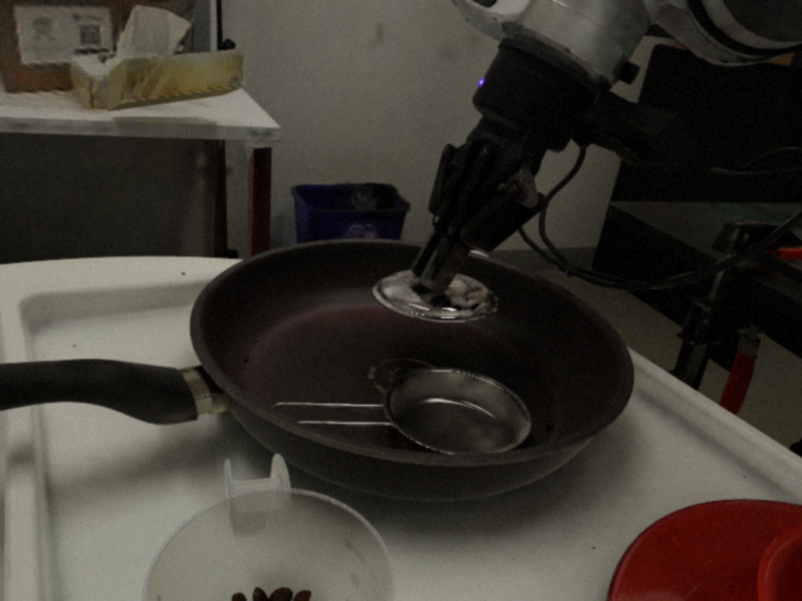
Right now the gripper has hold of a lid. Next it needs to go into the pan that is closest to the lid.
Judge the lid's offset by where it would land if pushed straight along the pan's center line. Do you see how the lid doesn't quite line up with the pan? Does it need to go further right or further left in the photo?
It needs to go further left.

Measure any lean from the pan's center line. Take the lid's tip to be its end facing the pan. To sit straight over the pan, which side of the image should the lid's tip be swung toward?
Left

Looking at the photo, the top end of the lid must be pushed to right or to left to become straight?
right

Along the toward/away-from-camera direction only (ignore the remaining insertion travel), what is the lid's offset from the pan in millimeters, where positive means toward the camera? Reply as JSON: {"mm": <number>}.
{"mm": -29.9}

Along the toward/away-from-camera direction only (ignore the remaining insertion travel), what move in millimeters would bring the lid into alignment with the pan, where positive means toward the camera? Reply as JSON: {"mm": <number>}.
{"mm": 29.9}

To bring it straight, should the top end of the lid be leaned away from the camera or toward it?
Lean it 4 degrees toward the camera.

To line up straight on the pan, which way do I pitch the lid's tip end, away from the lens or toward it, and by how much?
Away from the lens, 4°
